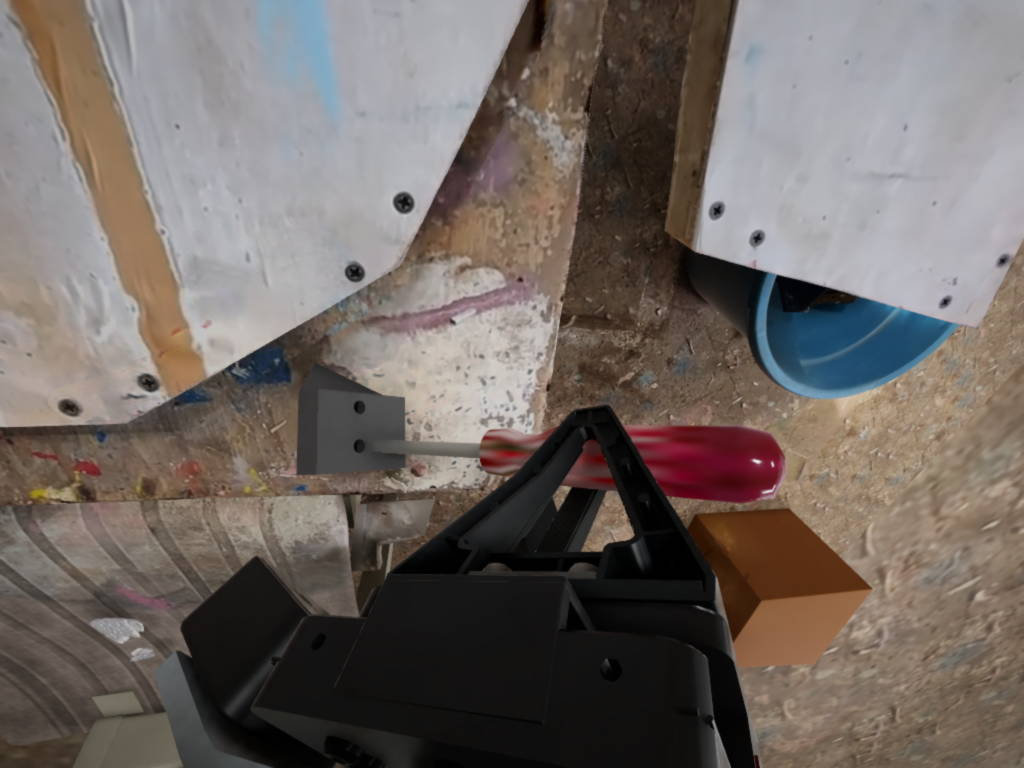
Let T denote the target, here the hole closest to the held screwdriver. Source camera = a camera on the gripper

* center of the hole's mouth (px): (359, 446)
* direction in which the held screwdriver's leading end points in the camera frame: [-0.84, 0.04, 0.55]
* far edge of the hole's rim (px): (365, 445)
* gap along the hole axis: 1.5 mm
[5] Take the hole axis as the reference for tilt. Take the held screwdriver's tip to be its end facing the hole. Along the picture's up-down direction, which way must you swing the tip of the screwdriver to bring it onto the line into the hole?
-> Downward
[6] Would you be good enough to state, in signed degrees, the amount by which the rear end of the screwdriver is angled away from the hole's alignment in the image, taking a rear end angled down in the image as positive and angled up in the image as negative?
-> +4°
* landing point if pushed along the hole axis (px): (366, 445)
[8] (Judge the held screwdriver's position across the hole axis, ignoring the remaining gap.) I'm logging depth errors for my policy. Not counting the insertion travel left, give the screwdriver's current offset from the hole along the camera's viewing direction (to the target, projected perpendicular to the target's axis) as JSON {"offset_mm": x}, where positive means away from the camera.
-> {"offset_mm": 3.9}
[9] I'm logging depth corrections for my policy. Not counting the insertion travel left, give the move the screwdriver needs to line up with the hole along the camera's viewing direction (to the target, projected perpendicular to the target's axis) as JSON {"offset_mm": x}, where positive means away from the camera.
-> {"offset_mm": -3.9}
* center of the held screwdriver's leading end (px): (368, 445)
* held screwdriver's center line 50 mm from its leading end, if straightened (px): (446, 439)
